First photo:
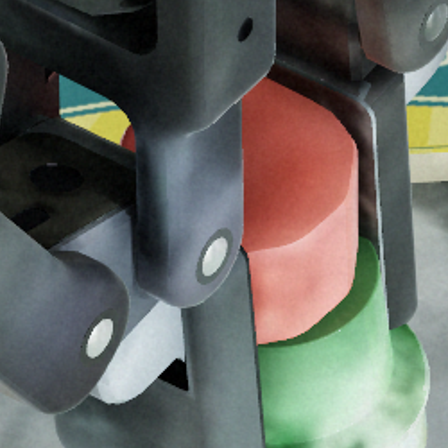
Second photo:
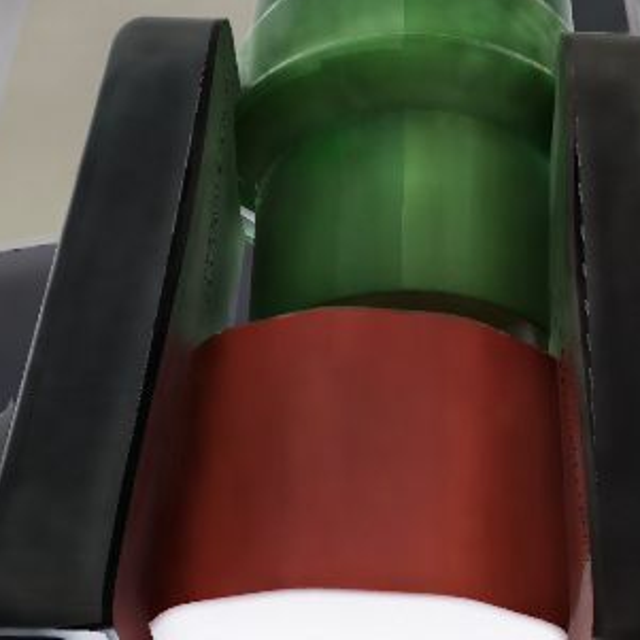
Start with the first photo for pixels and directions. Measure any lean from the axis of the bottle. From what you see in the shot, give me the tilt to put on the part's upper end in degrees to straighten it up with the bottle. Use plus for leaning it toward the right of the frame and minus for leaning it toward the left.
-4°
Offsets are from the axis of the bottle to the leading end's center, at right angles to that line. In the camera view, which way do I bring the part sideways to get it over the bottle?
To the right
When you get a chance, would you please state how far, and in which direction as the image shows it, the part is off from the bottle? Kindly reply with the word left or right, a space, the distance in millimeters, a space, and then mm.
left 4 mm
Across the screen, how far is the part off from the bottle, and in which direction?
4 mm to the left
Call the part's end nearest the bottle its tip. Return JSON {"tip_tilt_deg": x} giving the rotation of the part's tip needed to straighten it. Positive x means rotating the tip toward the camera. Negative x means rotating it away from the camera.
{"tip_tilt_deg": 4}
